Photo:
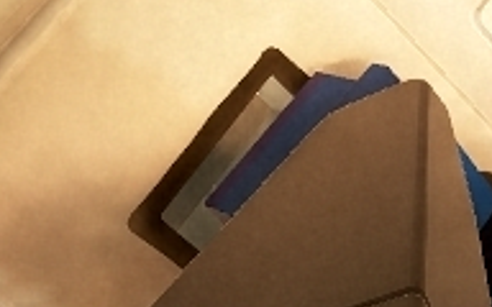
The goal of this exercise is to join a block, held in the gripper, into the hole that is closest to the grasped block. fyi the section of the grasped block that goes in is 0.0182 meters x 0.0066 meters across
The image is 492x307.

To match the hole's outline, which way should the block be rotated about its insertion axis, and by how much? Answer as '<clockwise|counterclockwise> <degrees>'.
counterclockwise 3
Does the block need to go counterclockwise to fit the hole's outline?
Yes
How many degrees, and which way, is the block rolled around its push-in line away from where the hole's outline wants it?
3° clockwise.
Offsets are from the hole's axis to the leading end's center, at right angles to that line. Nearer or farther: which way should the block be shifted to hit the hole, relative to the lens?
Nearer
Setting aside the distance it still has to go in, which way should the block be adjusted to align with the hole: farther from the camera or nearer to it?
Nearer
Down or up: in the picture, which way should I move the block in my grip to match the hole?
down
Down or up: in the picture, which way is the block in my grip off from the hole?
up
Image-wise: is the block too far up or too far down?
Too far up
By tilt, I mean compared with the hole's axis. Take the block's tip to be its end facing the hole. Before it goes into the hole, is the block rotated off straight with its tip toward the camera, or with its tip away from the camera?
It's rotated with its tip toward the camera.
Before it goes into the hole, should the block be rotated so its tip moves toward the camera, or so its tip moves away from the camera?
It should be rotated so its tip moves away from the camera.
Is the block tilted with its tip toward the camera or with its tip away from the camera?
It's tilted 7° with its tip toward the camera.
